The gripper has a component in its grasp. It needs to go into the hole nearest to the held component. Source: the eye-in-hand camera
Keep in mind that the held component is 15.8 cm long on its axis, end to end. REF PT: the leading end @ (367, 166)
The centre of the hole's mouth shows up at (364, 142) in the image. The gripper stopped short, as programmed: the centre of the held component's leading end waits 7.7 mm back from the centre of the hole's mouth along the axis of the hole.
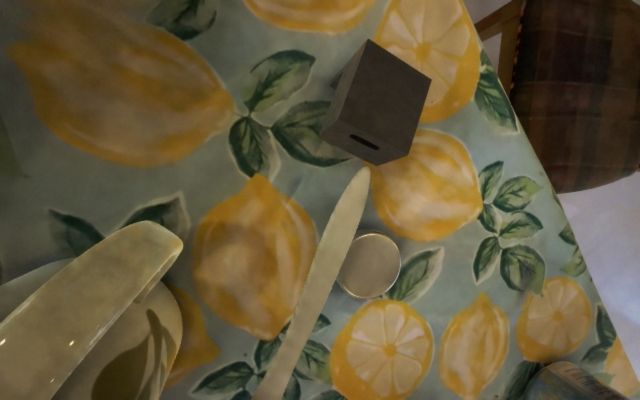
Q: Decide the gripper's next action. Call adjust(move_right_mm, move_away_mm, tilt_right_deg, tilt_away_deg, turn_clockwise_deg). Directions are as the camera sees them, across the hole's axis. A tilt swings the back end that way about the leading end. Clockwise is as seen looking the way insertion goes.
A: adjust(-4.1, -4.1, 4, -10, 0)

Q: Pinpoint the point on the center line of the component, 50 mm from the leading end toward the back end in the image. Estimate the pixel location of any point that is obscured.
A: (319, 280)

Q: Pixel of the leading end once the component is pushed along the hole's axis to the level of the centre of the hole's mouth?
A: (373, 149)
